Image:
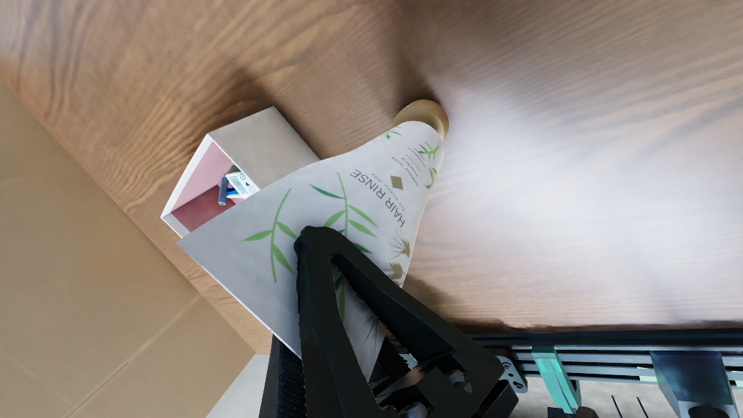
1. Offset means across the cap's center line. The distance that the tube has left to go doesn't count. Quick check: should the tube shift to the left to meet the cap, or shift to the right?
It should shift to the left.
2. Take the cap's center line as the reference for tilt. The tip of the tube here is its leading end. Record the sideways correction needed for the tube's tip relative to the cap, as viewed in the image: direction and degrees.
Right, 3°
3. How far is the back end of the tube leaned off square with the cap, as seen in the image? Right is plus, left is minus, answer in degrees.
3°
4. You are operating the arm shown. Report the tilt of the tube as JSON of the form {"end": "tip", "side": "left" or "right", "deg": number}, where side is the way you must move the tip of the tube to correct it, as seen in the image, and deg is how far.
{"end": "tip", "side": "right", "deg": 3}
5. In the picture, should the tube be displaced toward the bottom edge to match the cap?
No
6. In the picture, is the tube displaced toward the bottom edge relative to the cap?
Yes
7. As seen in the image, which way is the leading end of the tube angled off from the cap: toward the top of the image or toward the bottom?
bottom
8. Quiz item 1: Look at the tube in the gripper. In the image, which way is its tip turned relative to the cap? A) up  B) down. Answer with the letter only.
B
